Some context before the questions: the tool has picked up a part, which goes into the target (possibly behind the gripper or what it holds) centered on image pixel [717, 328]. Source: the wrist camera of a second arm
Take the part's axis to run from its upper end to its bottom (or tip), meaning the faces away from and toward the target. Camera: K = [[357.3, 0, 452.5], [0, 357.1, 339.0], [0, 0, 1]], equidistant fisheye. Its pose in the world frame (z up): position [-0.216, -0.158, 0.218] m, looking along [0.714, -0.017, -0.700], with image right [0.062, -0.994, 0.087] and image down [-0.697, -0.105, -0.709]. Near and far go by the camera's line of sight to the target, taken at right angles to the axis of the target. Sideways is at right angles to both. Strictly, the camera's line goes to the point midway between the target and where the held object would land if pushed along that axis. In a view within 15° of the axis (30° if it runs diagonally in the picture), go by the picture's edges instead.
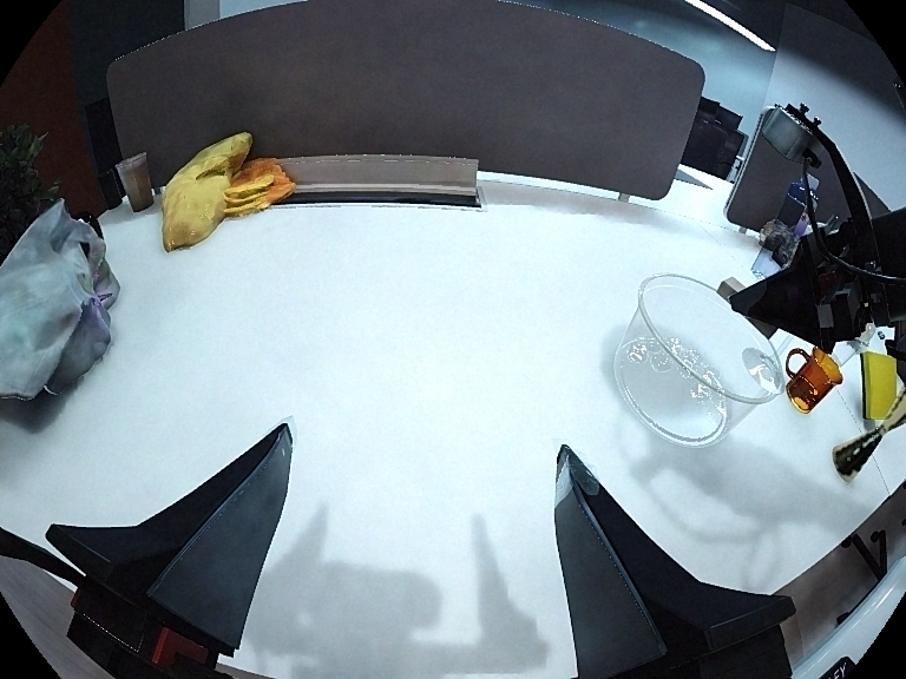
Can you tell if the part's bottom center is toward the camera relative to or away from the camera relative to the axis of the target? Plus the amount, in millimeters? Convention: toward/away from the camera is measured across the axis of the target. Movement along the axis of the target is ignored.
Hard to tell from this view: somewhere between 34.0 mm toward and 24.0 mm toward. A closer look or another angle would help.

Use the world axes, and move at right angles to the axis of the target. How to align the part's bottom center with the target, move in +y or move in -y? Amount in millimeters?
-y, 16.1 mm

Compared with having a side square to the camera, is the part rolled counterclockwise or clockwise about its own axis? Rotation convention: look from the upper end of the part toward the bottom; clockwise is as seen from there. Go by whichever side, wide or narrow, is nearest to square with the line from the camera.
clockwise

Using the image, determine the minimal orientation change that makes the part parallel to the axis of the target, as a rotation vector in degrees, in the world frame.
[4, 1, 0]

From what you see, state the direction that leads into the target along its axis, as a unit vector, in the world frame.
[0.00, 0.00, -1.00]

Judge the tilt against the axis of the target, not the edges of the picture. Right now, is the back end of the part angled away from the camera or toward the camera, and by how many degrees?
Toward the camera, 3.9 degrees

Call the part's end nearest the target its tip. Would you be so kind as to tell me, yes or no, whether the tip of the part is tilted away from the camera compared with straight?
Yes
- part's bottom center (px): x=746, y=311
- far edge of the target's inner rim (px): x=735, y=302
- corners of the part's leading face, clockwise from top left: x=715, y=292, x=725, y=286, x=776, y=332, x=768, y=340
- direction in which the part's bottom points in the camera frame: [-0.02, 0.70, 0.72]
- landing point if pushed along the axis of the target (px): x=718, y=352
